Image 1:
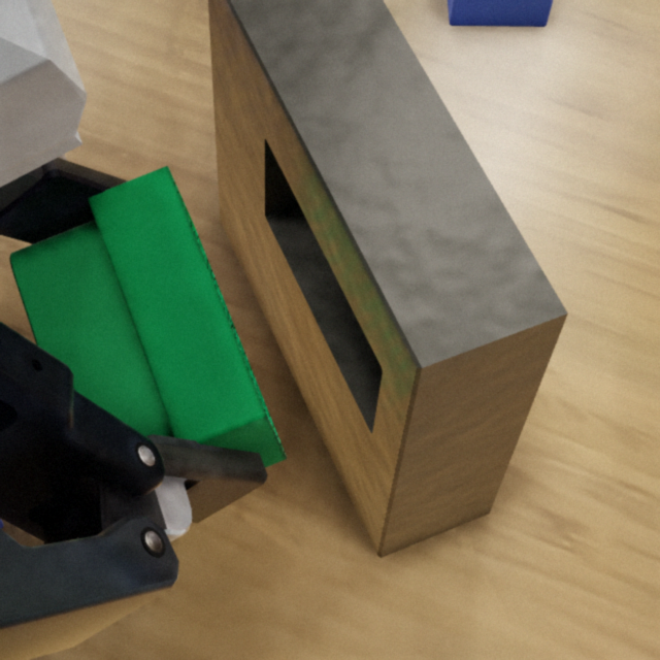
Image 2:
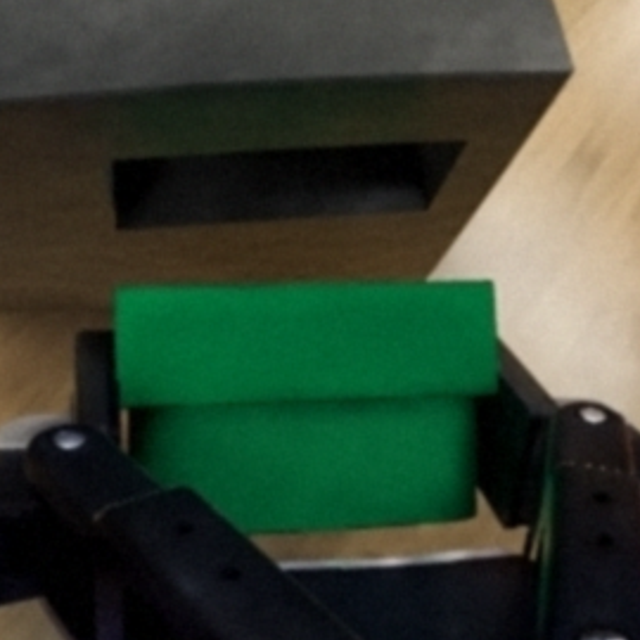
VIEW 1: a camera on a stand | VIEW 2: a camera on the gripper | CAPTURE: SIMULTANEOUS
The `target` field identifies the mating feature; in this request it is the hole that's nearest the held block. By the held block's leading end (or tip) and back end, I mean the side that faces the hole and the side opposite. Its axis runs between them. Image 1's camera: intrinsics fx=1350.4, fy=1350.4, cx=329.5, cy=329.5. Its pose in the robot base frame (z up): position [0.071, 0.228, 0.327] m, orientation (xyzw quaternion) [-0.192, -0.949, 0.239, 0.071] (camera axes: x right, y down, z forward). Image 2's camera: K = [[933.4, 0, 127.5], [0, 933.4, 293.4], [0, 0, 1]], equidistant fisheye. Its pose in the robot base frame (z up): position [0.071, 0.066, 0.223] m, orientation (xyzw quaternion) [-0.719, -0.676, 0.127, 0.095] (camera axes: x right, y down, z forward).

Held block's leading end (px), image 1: [227, 312]
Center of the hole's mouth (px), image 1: [318, 286]
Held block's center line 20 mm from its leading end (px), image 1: [143, 347]
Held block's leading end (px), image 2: [295, 295]
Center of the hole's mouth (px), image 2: [282, 187]
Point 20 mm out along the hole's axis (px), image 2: [294, 290]
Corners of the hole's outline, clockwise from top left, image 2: [103, 161], [468, 140], [426, 211], [116, 231]
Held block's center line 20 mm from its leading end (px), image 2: [299, 410]
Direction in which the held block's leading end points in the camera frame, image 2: [-0.02, -0.99, 0.13]
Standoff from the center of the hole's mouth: 2.17 cm
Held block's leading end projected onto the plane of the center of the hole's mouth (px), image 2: [282, 183]
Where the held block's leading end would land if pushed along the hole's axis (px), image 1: [318, 280]
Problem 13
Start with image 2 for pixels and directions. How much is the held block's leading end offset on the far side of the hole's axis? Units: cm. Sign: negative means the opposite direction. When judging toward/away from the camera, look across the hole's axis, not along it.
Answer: -0.20
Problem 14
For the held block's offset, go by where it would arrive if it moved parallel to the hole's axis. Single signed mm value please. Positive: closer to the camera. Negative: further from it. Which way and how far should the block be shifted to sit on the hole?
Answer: -2.0
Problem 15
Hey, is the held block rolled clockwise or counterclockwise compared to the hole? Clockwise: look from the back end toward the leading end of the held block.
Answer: Clockwise
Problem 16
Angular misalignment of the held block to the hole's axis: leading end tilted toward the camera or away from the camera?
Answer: Toward
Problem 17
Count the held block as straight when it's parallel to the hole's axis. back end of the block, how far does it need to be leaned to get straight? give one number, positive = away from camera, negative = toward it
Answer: -10°
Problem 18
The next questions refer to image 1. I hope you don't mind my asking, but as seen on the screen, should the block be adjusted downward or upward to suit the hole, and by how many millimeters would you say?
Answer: Downward, 1.1 mm
